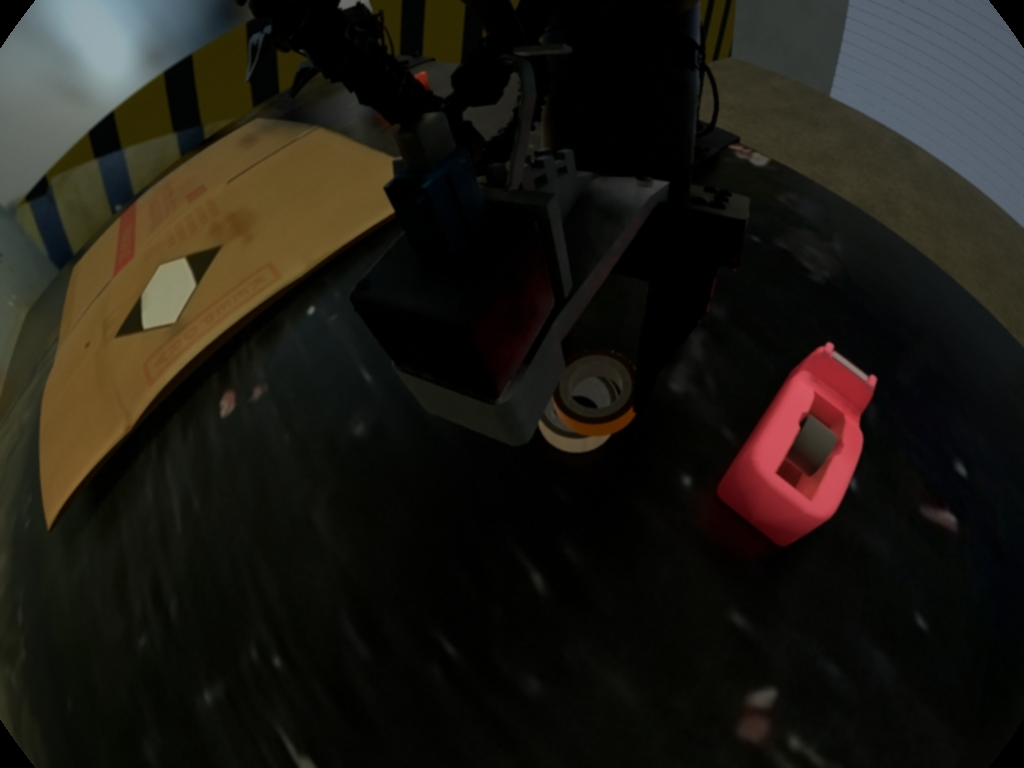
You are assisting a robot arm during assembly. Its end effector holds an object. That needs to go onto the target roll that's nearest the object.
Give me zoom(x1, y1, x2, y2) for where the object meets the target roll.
zoom(460, 270, 700, 510)
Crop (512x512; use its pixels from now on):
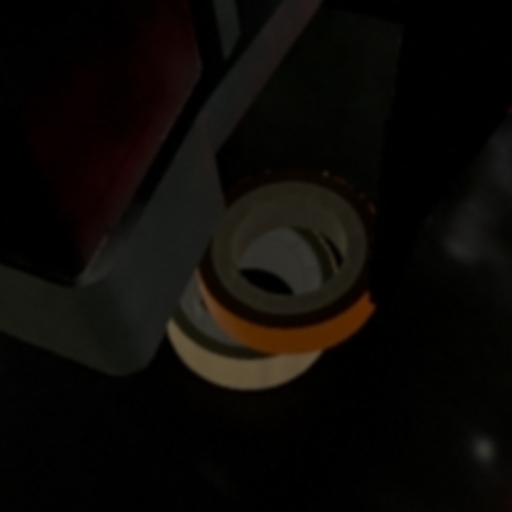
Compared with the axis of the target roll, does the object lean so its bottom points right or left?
right
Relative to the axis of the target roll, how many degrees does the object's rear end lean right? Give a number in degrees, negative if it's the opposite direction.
-4.8
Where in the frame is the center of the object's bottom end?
(291, 272)
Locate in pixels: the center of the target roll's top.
(249, 279)
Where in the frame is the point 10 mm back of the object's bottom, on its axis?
(289, 250)
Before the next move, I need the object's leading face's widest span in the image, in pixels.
182 px
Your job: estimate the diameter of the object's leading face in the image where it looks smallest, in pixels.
157 px
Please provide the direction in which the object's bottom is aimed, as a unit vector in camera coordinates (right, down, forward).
[0.22, 0.53, 0.82]
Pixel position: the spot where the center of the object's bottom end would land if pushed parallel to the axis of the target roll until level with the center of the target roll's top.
(291, 278)
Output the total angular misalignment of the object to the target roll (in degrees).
5.0°
